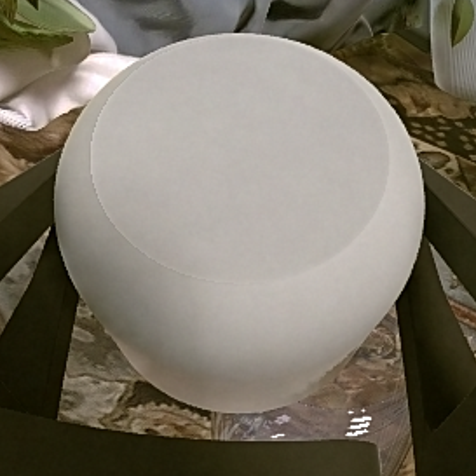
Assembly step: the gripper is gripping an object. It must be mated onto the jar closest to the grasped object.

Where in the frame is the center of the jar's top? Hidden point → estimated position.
[335, 330]
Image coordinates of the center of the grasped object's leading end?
[238, 282]
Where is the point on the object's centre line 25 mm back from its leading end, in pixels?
[238, 246]
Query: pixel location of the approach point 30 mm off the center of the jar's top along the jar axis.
[350, 256]
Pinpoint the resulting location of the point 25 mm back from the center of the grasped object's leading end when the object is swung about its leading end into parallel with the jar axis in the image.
[241, 210]
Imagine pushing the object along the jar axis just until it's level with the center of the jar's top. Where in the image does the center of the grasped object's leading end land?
[236, 325]
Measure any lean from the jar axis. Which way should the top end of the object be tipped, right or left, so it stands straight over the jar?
It should be tipped left.
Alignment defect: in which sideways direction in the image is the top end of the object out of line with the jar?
Right
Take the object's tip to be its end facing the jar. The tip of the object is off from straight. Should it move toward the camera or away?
toward
